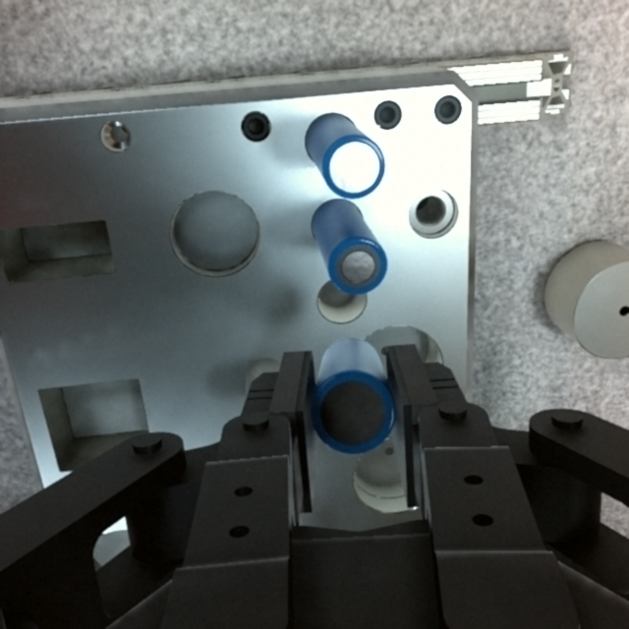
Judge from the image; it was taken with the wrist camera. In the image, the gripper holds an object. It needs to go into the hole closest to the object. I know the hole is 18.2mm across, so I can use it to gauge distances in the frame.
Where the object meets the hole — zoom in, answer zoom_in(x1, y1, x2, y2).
zoom_in(140, 180, 510, 550)
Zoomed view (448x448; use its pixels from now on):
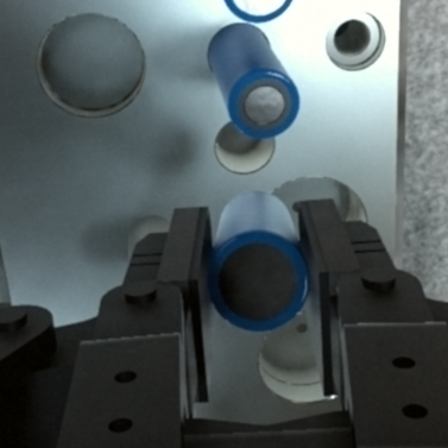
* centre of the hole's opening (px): (244, 145)
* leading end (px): (255, 226)
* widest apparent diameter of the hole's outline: 59 px
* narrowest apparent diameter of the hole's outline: 54 px
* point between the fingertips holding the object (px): (256, 262)
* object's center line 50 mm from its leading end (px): (257, 266)
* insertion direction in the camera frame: [-0.11, -0.38, 0.92]
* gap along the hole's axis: 54.7 mm
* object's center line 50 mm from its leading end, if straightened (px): (295, 341)
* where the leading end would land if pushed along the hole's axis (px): (228, 147)
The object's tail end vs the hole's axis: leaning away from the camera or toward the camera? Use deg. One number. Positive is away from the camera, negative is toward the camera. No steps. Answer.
-20
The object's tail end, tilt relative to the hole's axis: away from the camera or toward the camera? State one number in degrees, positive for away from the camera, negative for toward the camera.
-20
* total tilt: 20 degrees
